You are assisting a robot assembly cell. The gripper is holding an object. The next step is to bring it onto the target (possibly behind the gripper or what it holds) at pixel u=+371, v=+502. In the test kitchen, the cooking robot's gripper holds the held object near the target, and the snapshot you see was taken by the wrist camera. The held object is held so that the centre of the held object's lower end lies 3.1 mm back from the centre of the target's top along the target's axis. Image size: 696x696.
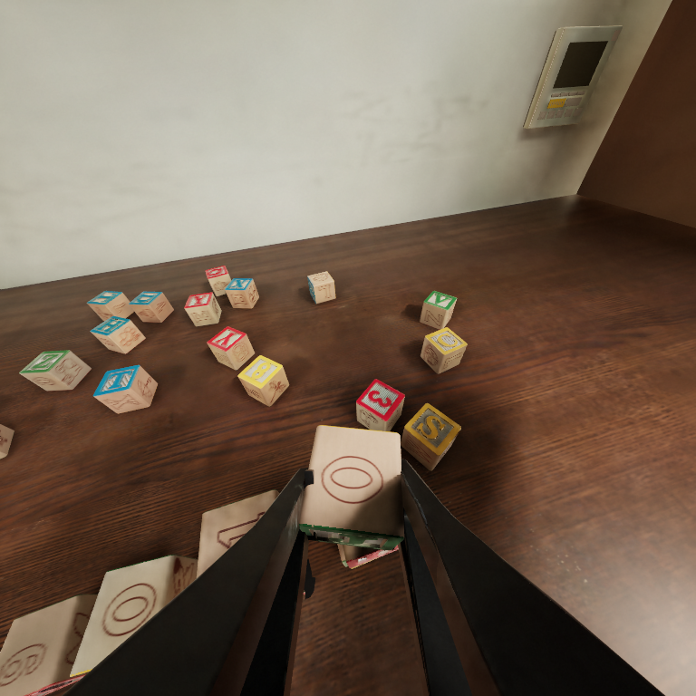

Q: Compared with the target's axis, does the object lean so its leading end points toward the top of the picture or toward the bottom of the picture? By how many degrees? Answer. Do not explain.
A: 0°
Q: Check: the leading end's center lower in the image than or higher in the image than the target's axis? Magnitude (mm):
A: 1.0 mm higher
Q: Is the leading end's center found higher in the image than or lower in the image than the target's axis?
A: higher
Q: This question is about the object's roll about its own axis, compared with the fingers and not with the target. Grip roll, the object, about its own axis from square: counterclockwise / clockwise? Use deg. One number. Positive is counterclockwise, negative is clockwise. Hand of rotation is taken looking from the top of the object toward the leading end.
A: -8
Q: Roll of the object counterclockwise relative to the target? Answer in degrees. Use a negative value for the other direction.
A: -22
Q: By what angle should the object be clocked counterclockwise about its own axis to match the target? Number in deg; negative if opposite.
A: 22
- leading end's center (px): (352, 497)
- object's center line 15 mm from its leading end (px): (353, 486)
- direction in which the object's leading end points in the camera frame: [-0.01, 0.69, 0.72]
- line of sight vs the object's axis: 13°
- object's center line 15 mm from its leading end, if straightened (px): (351, 486)
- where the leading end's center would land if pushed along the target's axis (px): (353, 500)
